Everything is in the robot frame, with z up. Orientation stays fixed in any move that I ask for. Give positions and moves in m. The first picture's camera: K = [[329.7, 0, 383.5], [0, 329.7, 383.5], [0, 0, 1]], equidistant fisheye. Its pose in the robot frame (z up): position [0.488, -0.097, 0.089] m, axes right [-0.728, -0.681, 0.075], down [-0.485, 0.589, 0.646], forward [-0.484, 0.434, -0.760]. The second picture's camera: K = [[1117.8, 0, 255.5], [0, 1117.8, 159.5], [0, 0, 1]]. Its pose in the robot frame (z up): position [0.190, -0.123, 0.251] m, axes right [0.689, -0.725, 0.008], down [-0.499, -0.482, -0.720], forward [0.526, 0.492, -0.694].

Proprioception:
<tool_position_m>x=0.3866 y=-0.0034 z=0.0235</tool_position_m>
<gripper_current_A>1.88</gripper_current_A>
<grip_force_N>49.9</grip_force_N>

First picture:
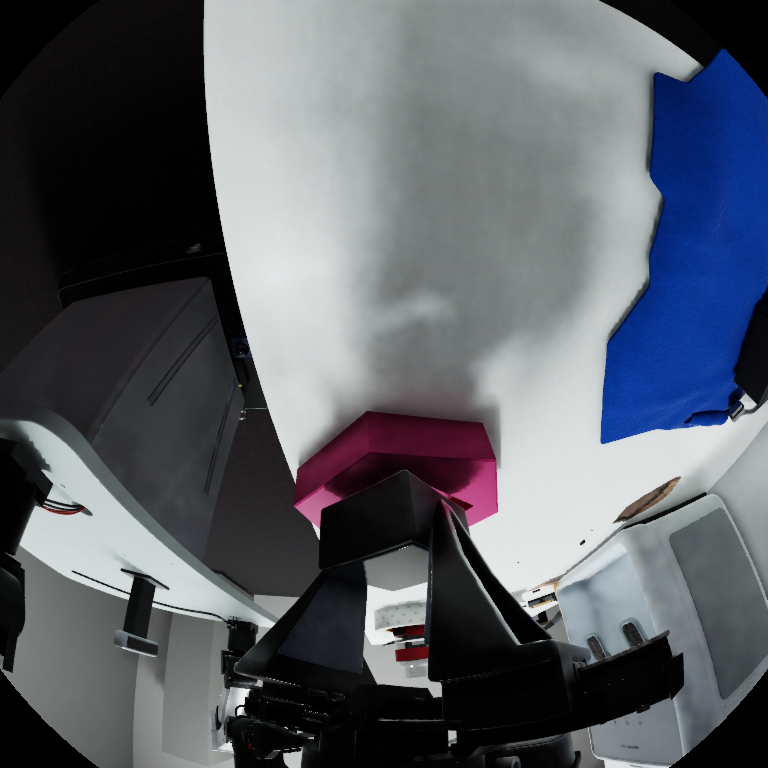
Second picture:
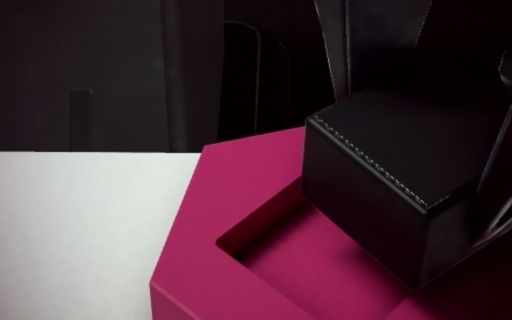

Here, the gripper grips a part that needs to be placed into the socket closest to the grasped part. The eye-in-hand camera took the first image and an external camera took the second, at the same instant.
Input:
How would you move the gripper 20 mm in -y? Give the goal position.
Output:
x=0.3866 y=-0.0234 z=0.0235
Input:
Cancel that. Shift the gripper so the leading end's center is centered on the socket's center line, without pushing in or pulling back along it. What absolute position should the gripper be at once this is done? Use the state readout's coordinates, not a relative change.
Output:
x=0.3677 y=0.0073 z=0.0235
